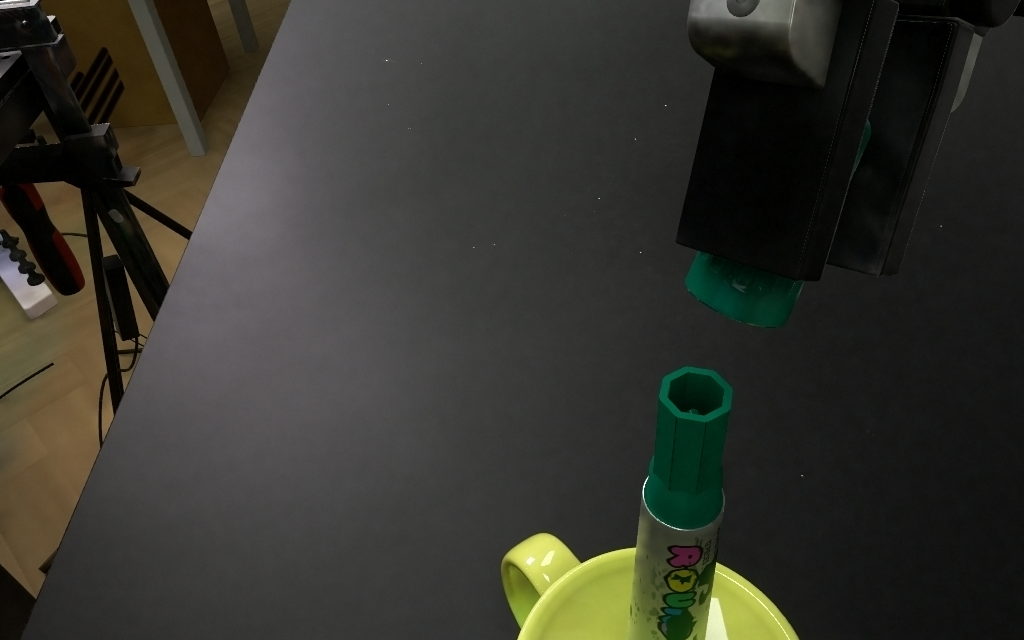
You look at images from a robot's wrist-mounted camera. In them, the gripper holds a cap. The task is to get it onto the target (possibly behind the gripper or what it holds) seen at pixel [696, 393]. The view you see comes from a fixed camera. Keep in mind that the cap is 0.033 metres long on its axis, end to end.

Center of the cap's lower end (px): (734, 301)
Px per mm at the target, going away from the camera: 4.3
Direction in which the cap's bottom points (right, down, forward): [-0.29, 0.86, 0.43]
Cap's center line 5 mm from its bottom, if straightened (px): (738, 277)
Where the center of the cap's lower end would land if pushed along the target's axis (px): (722, 378)
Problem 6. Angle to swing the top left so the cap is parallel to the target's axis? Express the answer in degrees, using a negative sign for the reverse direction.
+15.4
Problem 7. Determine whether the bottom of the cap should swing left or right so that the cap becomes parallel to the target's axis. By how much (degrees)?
Right, 15.4 degrees
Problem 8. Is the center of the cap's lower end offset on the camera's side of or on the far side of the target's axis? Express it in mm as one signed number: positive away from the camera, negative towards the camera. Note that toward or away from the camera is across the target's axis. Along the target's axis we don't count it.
+4
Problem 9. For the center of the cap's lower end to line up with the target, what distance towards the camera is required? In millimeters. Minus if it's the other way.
+4
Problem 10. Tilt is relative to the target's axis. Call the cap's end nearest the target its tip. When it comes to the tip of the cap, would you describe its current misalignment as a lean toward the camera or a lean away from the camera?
Toward
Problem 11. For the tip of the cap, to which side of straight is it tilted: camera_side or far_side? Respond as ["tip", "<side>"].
["tip", "camera_side"]
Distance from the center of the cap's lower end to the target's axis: 6 mm
